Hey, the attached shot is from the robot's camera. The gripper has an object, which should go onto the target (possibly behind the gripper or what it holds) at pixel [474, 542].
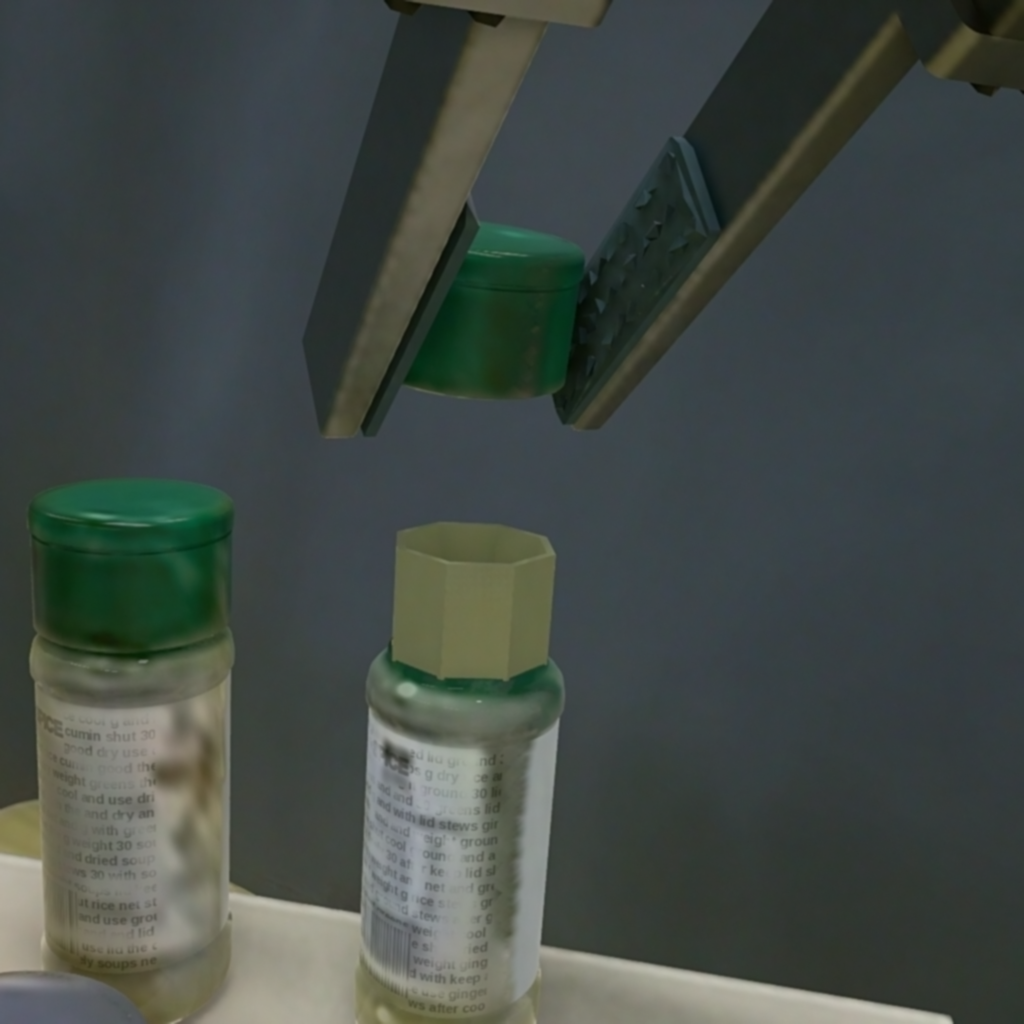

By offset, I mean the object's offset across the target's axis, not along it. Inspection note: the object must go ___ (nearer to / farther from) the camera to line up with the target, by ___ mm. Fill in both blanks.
Nearer to, 3.6 mm

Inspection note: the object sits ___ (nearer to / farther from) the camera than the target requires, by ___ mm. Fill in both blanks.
Farther from, 3.6 mm

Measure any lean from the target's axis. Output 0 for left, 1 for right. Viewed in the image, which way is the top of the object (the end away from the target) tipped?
1

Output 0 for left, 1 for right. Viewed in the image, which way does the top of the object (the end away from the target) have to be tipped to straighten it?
0

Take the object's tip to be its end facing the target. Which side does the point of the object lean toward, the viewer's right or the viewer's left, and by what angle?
The viewer's left, 4°

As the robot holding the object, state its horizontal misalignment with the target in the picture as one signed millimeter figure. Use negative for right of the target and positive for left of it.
+3.4 mm

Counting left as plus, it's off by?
3.4 mm

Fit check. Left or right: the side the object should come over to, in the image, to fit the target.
Right

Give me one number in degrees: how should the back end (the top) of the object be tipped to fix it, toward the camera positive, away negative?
-8°

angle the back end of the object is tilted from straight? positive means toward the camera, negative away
+8°

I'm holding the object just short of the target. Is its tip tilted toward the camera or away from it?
Away from the camera.
